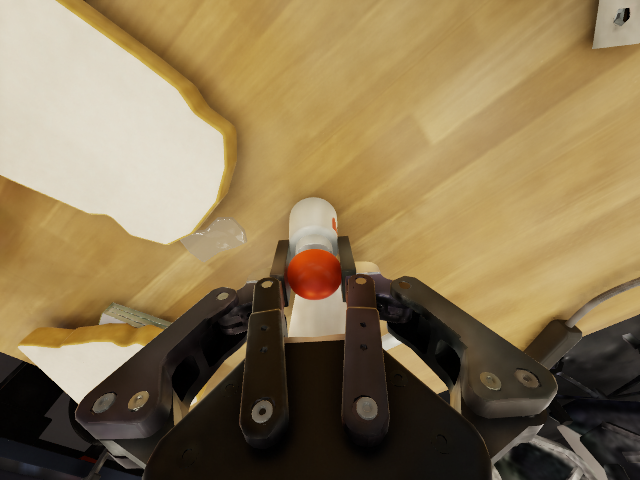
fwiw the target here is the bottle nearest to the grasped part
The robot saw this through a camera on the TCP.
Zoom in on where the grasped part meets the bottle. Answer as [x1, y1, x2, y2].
[250, 220, 350, 320]
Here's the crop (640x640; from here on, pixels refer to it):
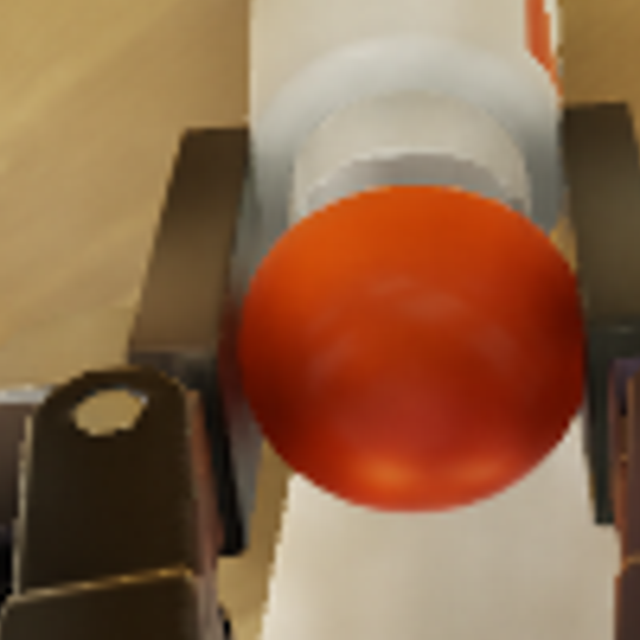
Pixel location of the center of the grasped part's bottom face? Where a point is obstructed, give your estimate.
(414, 330)
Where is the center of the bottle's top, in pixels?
(411, 253)
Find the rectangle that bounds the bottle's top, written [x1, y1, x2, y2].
[288, 149, 535, 349]
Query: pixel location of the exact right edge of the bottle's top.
(537, 250)
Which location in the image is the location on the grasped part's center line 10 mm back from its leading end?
(414, 401)
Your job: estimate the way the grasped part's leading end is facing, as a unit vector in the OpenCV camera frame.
[-0.02, -0.46, 0.89]
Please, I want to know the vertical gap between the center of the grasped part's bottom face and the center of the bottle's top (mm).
6.7
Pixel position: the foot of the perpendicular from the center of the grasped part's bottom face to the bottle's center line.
(412, 300)
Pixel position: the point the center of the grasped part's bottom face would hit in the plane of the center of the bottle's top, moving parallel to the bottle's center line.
(413, 283)
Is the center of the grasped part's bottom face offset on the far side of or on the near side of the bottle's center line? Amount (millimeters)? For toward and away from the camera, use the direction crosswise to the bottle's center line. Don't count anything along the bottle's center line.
3.3 mm to the far side
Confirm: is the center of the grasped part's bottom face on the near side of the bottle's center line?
no
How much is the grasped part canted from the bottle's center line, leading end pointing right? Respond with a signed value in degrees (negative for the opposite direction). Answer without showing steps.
+1
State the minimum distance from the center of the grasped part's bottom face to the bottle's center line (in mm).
3.3
